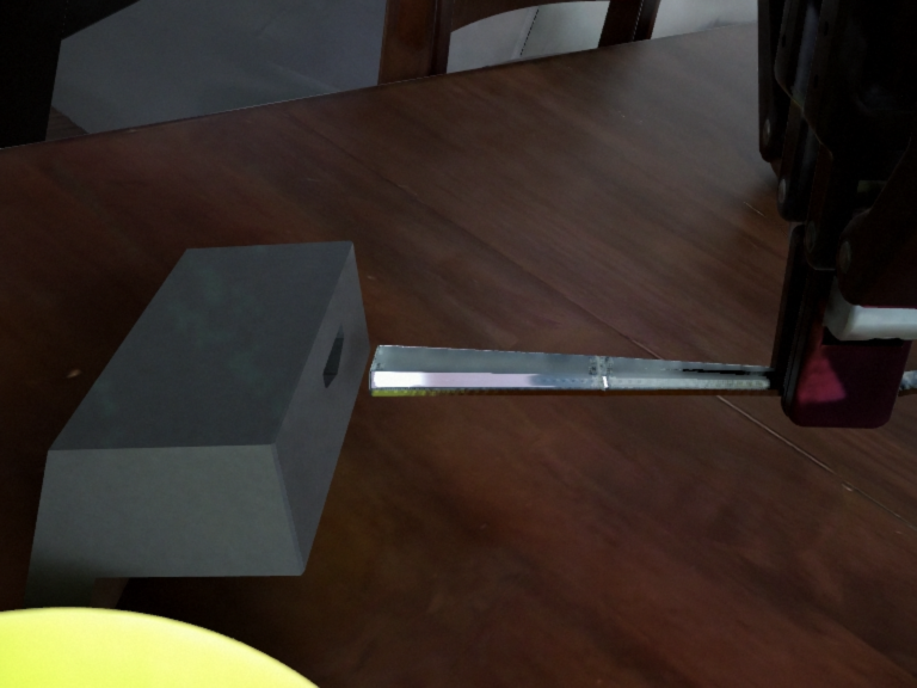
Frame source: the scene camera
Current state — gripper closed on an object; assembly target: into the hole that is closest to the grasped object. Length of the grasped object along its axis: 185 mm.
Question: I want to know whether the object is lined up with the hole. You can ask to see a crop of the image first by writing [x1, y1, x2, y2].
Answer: [240, 120, 740, 620]
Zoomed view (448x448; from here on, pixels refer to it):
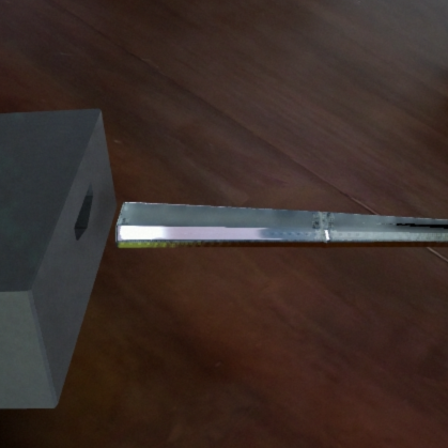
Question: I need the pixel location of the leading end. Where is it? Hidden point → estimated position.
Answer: [115, 226]
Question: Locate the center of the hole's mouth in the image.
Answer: [85, 215]
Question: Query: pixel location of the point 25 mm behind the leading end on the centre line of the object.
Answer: [219, 227]
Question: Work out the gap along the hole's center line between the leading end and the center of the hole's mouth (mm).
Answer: 7.8
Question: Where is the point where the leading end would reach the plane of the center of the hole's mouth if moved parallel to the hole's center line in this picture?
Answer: [84, 227]
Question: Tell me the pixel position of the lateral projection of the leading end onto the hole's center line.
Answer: [116, 214]
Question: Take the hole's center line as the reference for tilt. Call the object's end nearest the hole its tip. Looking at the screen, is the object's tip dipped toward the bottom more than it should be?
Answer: No
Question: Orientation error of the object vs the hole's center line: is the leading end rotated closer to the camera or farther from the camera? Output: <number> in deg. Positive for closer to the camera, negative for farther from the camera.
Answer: 5
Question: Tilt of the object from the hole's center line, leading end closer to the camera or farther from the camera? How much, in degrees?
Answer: 5° closer
